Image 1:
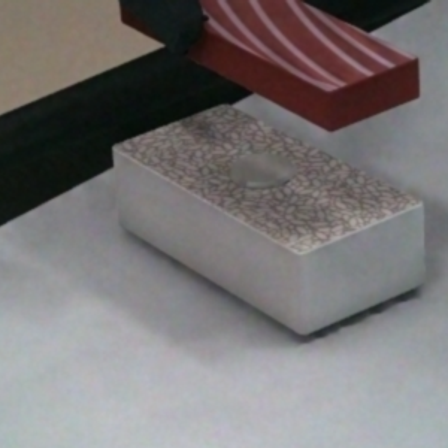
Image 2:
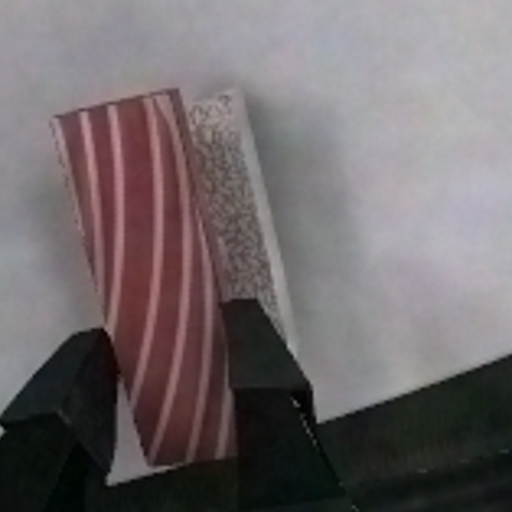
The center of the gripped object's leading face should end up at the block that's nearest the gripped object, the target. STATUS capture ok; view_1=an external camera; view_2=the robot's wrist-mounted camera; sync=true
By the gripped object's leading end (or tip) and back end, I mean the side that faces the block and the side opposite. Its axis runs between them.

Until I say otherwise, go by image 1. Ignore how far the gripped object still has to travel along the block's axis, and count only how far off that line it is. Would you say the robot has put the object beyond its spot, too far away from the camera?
No

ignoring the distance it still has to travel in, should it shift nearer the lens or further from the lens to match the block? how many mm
further from the lens, 3.4 mm

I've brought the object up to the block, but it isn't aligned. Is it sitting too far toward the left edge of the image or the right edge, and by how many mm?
The right edge, 1.8 mm

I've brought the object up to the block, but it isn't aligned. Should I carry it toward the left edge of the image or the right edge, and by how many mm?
The left edge, 1.8 mm

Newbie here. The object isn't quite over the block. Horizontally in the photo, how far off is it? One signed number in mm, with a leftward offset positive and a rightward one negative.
-1.8 mm
